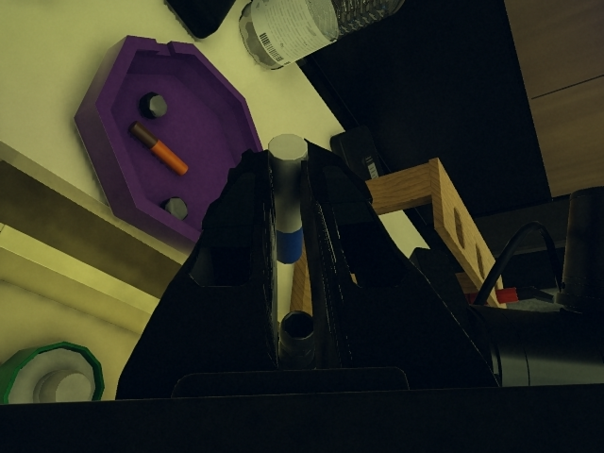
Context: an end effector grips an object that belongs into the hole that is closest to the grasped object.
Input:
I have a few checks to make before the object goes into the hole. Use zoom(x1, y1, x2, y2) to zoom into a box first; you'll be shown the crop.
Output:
zoom(170, 120, 410, 360)
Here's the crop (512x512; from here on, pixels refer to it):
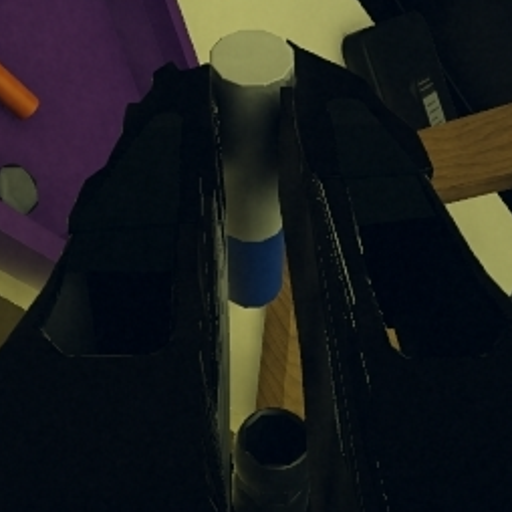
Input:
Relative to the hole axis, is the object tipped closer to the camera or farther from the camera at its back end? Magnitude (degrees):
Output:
Closer, 11.1°
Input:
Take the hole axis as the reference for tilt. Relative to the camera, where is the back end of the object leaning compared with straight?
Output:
Toward the camera
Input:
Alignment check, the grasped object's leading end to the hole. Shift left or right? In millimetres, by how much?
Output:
Right, 5 mm
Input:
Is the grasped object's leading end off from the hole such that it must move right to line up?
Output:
Yes
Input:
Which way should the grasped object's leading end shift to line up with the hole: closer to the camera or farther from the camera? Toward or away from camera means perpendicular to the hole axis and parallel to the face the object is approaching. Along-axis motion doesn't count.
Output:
Closer
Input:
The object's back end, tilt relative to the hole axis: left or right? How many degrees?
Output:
Left, 0.5°
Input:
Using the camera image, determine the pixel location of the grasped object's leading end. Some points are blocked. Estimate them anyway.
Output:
(251, 285)
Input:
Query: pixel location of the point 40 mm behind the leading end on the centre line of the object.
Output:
(252, 83)
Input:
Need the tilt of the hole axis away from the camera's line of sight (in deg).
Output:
34.2°
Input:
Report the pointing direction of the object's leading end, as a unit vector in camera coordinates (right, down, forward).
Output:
[-0.03, 0.59, 0.80]
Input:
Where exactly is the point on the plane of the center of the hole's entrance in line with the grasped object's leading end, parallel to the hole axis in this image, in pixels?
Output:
(247, 427)
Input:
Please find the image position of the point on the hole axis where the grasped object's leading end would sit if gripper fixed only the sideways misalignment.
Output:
(283, 296)
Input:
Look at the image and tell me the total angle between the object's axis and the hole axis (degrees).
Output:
11.1°
